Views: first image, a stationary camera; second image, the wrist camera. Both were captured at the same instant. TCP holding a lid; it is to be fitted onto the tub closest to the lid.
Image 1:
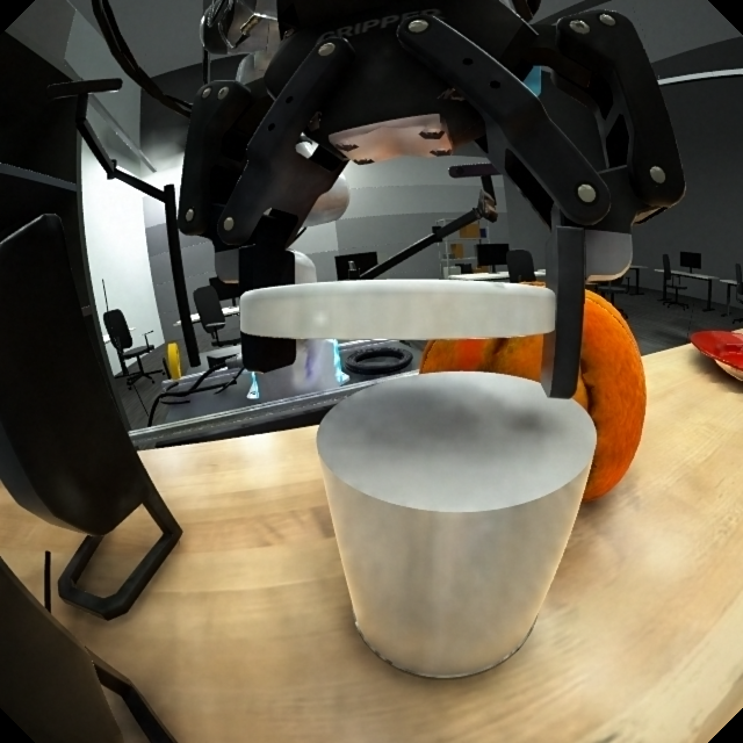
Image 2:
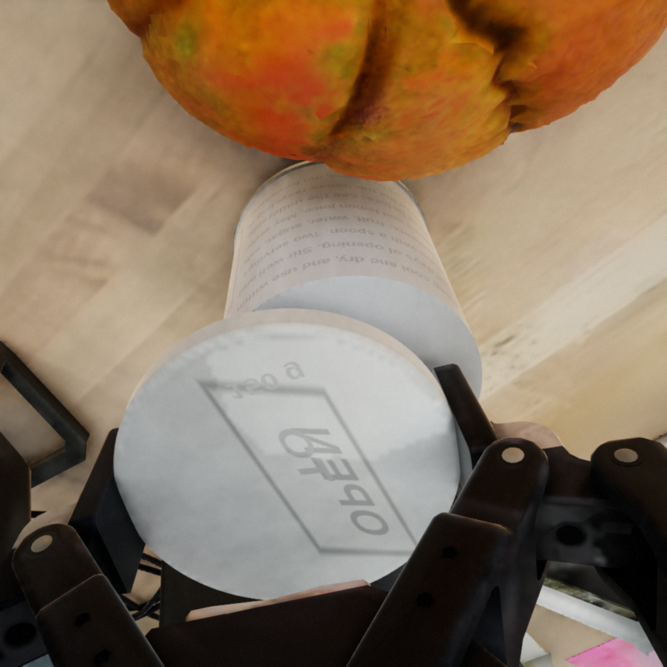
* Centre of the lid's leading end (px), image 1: [397, 321]
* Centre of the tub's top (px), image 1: [456, 416]
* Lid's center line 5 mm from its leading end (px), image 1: [397, 302]
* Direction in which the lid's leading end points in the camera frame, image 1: [0.02, 0.98, 0.21]
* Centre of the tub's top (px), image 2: [349, 393]
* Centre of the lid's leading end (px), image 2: [290, 457]
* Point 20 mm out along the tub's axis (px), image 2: [354, 444]
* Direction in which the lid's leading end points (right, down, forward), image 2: [-0.06, -0.44, 0.90]
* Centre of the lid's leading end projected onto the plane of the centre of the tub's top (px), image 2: [291, 392]
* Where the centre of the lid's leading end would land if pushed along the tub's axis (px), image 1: [403, 407]
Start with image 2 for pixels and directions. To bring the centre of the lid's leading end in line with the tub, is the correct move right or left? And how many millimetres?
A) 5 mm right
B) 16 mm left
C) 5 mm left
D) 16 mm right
D
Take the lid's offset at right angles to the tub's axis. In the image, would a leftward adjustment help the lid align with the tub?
No
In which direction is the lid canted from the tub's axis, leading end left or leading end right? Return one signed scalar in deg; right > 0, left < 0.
-1
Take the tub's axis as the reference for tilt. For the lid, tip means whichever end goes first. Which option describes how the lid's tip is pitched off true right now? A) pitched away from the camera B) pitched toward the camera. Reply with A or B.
A
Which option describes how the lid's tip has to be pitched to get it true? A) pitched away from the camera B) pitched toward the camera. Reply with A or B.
B
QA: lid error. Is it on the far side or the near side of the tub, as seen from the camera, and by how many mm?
Near side, 1 mm
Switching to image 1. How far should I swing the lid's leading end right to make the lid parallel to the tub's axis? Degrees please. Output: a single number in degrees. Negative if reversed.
3
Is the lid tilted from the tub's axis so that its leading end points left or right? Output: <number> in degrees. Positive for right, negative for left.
-3
